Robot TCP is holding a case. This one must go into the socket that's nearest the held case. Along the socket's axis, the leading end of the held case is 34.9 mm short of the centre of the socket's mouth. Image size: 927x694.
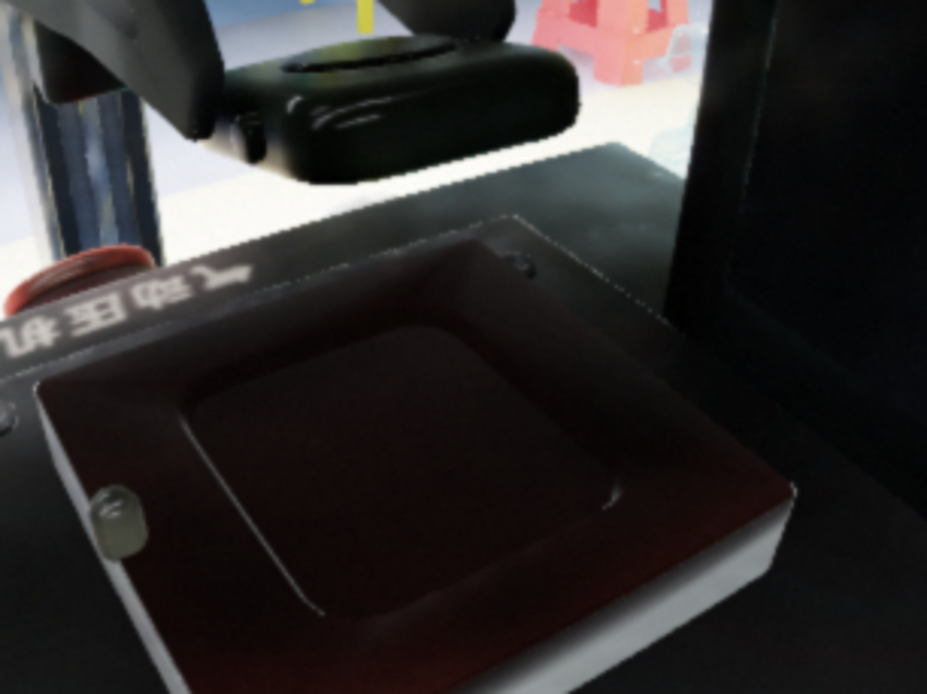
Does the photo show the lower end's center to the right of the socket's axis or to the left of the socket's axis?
left
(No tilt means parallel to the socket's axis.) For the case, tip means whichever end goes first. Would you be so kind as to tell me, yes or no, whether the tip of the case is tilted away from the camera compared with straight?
No
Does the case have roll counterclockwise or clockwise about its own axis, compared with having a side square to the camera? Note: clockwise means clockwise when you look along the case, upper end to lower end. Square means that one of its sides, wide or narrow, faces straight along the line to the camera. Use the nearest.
counterclockwise
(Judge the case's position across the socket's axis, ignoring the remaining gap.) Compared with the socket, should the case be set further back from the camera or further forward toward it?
Further forward
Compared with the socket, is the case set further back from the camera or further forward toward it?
Further back
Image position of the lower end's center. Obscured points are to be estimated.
(380, 135)
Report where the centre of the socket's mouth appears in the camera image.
(393, 432)
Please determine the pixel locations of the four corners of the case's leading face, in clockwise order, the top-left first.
(183, 149), (416, 93), (611, 128), (326, 201)
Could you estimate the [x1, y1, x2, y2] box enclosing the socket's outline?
[155, 291, 657, 641]
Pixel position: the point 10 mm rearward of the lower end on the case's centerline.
(370, 59)
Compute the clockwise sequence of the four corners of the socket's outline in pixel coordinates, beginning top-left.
(155, 388), (436, 291), (657, 481), (330, 641)
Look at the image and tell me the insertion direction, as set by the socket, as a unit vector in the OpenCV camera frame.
[0.00, 0.76, 0.65]
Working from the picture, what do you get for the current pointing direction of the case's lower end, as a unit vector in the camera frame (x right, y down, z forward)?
[0.12, 0.87, 0.48]
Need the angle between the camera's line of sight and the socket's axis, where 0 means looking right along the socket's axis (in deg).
49.3
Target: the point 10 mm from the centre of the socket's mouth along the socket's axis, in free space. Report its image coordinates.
(393, 372)
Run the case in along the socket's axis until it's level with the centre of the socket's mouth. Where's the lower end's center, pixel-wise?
(382, 355)
